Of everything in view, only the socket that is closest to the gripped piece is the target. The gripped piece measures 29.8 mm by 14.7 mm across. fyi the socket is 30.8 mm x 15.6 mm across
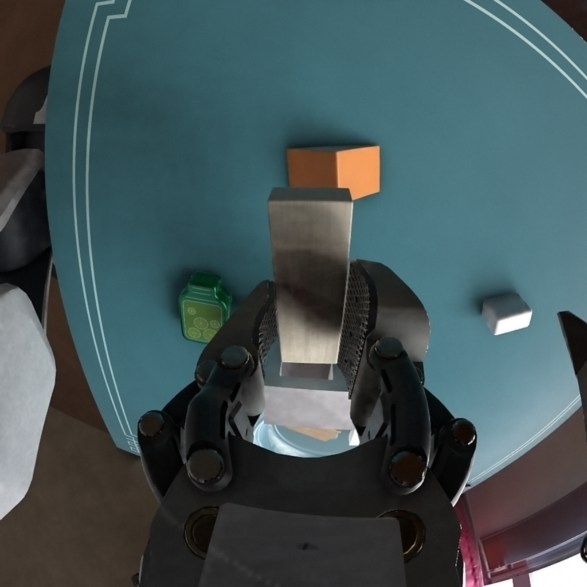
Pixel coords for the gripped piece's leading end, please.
(309, 352)
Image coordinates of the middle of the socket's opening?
(306, 368)
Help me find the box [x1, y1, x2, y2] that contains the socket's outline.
[279, 356, 333, 379]
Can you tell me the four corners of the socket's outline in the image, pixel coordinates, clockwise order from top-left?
(282, 356), (332, 360), (333, 379), (279, 375)
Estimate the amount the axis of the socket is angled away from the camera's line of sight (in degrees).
41.7
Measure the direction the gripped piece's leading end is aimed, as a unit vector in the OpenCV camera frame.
[0.03, 0.76, 0.64]
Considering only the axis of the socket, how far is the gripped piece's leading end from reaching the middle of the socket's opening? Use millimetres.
15 mm
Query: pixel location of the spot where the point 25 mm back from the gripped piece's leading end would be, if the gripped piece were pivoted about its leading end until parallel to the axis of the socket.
(314, 317)
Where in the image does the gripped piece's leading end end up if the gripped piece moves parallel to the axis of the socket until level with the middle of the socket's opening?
(307, 370)
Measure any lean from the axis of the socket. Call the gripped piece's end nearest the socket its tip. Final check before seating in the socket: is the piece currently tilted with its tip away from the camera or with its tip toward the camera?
It is tilted with its tip 6.5° away from the camera.
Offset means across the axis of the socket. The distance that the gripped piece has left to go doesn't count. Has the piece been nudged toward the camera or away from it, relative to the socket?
Toward it
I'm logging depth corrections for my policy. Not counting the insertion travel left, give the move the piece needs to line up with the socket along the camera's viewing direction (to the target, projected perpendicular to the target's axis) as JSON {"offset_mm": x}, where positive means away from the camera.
{"offset_mm": 2}
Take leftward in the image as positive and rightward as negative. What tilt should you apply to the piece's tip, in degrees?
4.3°
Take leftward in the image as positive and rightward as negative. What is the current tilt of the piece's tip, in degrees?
-4.3°
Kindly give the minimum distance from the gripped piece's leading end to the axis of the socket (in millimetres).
2
